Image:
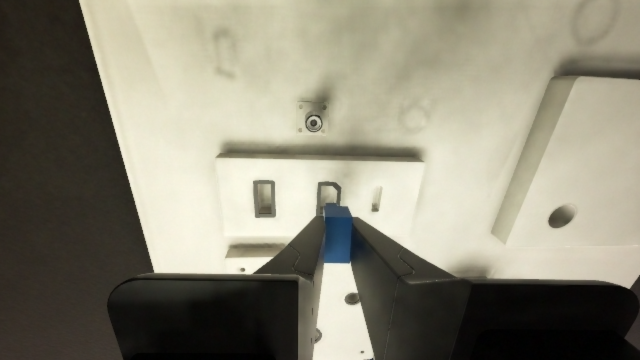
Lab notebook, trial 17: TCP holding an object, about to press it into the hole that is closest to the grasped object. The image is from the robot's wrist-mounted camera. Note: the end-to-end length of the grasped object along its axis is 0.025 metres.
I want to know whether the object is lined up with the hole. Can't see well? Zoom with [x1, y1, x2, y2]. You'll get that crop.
[270, 150, 400, 280]
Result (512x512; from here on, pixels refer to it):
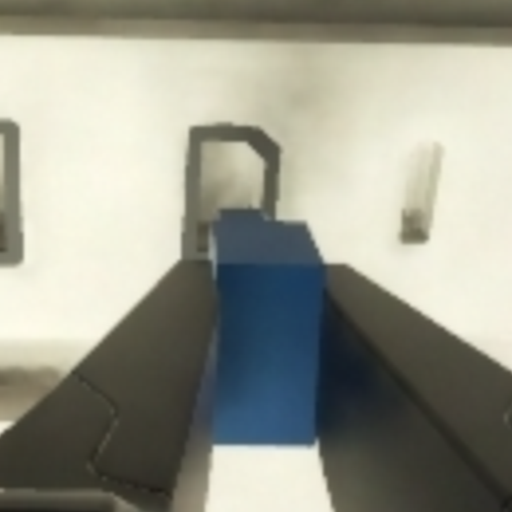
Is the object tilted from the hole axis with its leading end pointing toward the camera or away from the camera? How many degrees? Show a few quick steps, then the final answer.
If it were straight, the object would be seen about 33° from end-on
It's seen about 22° from end-on
Its tail end leans 33 - 22 = 11° toward the camera, so its leading end points away from the camera
Final answer: away, 11°
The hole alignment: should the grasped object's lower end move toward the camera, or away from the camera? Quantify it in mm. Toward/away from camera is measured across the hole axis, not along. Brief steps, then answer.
Leading end at [248, 271], hole at [231, 197]
Gap along the axis ≈ 16.7 mm
Pushed straight in, it lands at [233, 211]
Its miss has a component of 14.2 px away from the camera
Scale that way ≈ 5.9 px/mm
Offset = 14.2 / 5.9 = 2.4 mm
Final answer: toward, 2.4 mm
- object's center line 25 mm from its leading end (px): [266, 356]
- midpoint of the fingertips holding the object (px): [249, 303]
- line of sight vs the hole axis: 29°
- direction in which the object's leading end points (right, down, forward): [-0.02, -0.21, 0.98]
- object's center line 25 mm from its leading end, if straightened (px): [279, 394]
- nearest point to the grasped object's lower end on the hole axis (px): [246, 255]
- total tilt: 12°
